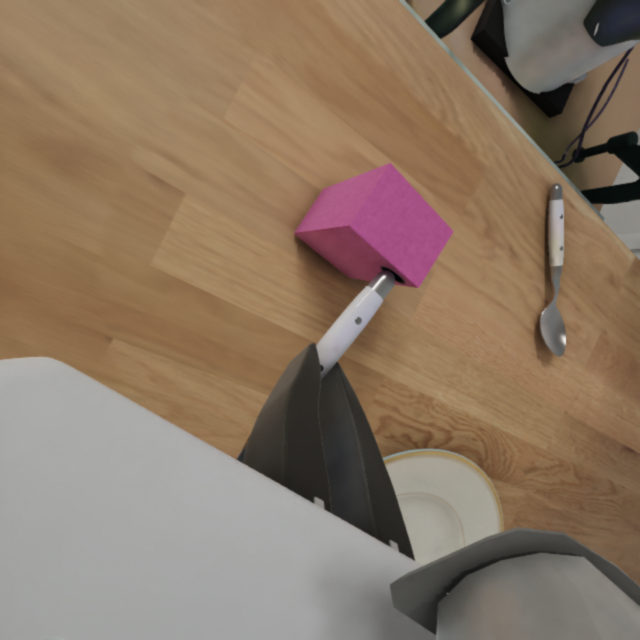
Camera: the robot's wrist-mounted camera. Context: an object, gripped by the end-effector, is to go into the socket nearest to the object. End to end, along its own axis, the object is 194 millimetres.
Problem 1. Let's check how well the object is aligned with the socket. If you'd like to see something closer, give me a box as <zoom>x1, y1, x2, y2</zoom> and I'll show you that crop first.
<zoom>310, 200, 450, 340</zoom>
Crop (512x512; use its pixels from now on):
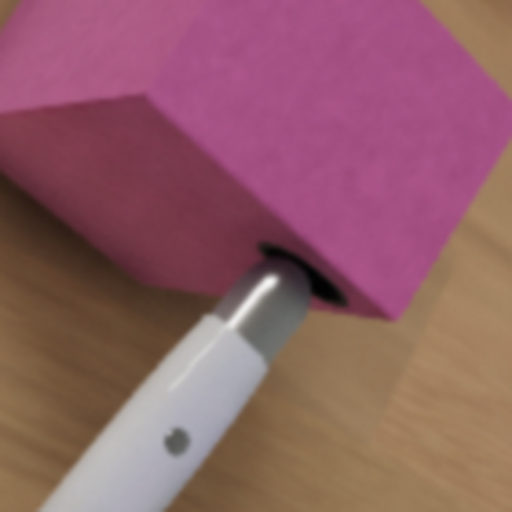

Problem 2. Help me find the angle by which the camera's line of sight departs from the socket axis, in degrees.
73.4°

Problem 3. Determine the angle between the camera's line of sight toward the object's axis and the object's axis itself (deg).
71.3°

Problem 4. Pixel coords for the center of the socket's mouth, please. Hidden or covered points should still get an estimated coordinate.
(302, 274)

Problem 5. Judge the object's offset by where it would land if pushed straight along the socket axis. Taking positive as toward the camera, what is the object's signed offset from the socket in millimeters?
+7.1 mm

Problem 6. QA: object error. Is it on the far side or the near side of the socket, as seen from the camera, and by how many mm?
Near side, 7.1 mm

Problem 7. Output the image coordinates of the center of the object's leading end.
(297, 266)

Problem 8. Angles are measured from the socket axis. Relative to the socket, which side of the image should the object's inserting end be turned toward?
Left

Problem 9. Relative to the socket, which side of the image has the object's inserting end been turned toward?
Right

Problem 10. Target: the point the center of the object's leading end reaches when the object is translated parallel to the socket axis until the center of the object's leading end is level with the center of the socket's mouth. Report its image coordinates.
(302, 259)

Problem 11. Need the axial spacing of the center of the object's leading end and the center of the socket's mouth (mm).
1.4 mm

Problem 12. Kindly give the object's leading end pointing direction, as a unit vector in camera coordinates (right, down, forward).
[0.63, -0.77, 0.10]

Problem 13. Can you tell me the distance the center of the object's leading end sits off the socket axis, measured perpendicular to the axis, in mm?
7.2 mm
